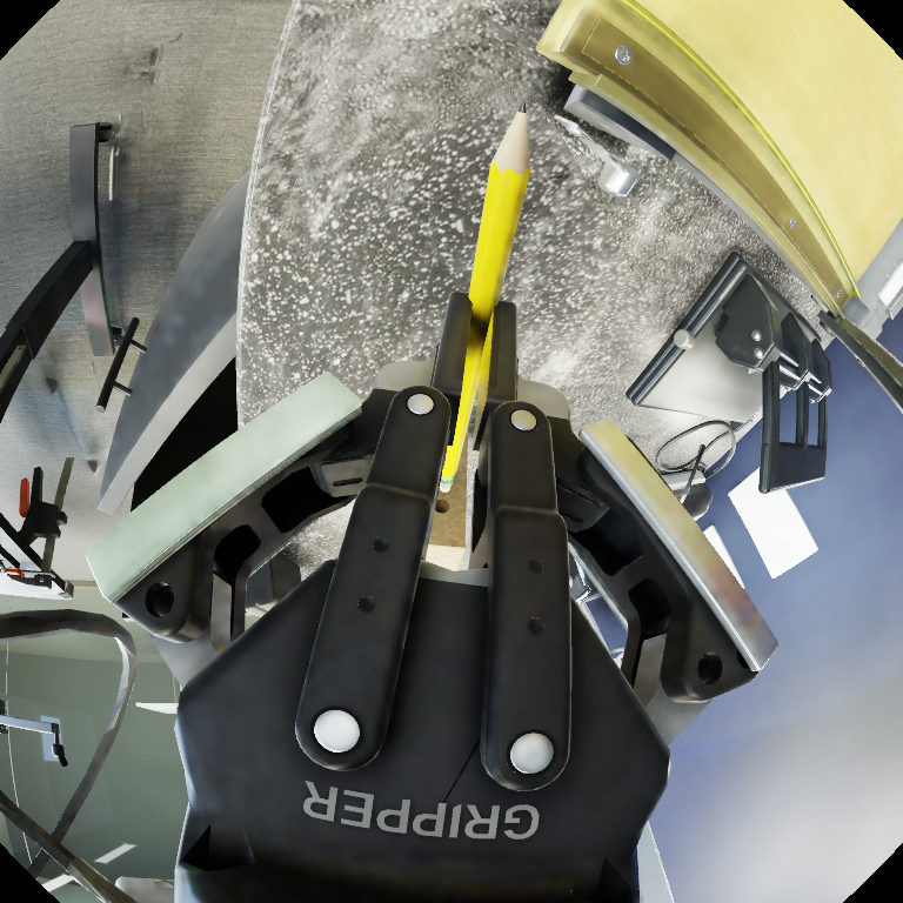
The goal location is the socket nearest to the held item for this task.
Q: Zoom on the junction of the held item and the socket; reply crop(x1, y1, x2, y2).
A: crop(380, 420, 500, 540)
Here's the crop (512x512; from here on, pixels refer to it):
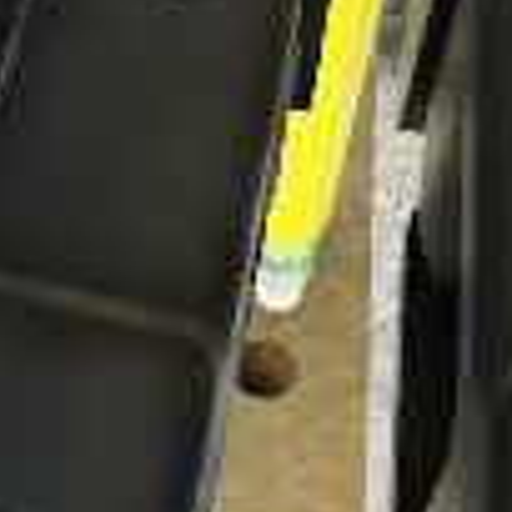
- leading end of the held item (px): [277, 289]
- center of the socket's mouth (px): [264, 369]
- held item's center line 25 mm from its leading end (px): [293, 213]
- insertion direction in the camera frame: [-0.12, 0.60, 0.79]
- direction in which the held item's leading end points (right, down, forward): [-0.09, 0.43, 0.90]
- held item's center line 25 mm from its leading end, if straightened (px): [300, 177]
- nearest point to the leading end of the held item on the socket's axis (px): [276, 310]

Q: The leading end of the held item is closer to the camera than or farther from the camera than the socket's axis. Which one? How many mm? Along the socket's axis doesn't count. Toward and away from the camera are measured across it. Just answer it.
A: 3.1 mm farther

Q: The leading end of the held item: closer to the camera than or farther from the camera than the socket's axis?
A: farther

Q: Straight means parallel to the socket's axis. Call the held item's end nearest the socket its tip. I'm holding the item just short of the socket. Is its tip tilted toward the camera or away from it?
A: Away from the camera.
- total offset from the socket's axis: 3.1 mm
